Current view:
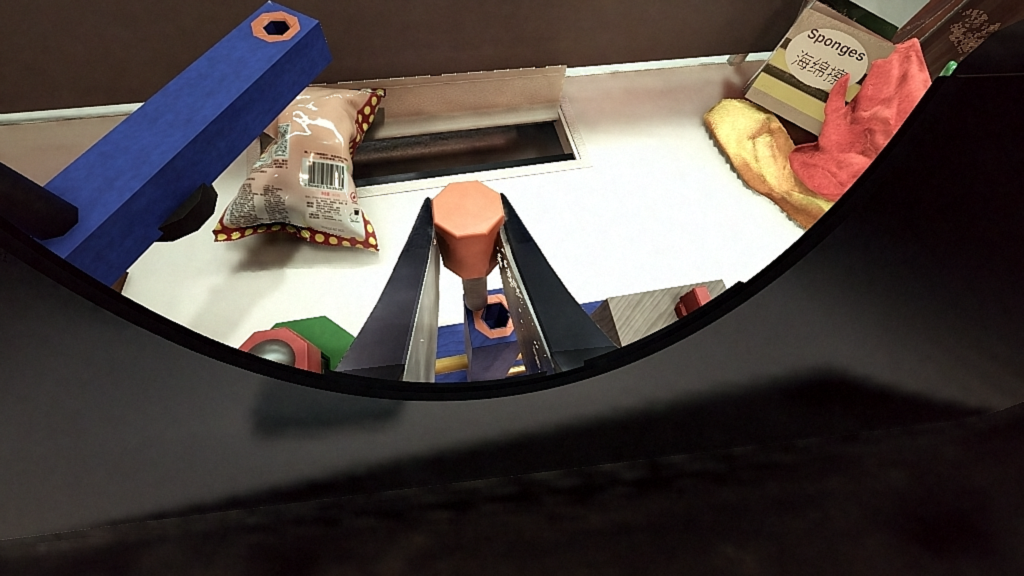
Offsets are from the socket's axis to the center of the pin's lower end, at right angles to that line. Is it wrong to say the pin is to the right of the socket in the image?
Yes

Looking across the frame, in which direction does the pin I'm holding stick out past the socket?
To the left.

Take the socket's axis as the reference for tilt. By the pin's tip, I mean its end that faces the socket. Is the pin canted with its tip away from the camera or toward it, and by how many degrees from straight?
Tip toward the camera, 4°

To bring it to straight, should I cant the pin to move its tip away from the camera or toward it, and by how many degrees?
Tip away from the camera, 4°

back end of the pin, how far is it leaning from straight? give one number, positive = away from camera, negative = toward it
+4°

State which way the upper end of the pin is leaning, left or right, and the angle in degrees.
Left, 4 degrees

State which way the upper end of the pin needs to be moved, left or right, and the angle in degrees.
Right, 4 degrees

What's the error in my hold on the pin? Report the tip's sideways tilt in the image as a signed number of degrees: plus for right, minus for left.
4°

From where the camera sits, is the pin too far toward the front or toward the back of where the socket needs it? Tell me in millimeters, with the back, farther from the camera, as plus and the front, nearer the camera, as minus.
+3.4 mm
